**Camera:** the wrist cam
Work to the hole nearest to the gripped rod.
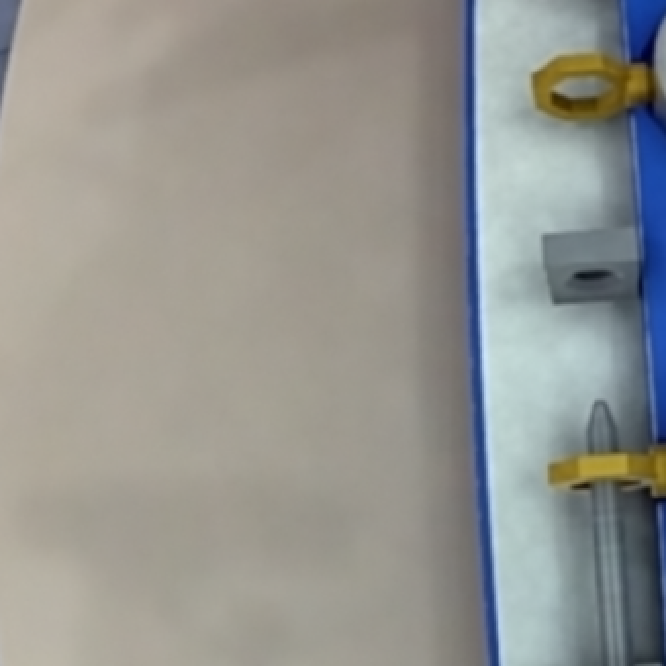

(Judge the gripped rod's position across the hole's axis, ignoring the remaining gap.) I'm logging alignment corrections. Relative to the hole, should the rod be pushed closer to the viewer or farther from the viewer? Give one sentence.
It should be pushed farther from the viewer.
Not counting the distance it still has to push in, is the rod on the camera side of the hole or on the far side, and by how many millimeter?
On the camera side, 2.6 mm.
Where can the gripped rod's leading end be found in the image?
(599, 400)
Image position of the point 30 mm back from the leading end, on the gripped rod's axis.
(612, 587)
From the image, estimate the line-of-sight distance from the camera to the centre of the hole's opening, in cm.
14.7 cm
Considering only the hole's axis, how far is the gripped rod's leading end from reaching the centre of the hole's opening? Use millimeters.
21.4 mm
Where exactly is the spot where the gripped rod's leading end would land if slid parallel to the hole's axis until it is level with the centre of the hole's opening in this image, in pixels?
(592, 274)
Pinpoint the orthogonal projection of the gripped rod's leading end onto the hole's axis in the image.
(600, 403)
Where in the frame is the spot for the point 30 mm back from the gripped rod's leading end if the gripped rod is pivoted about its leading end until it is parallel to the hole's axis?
(610, 587)
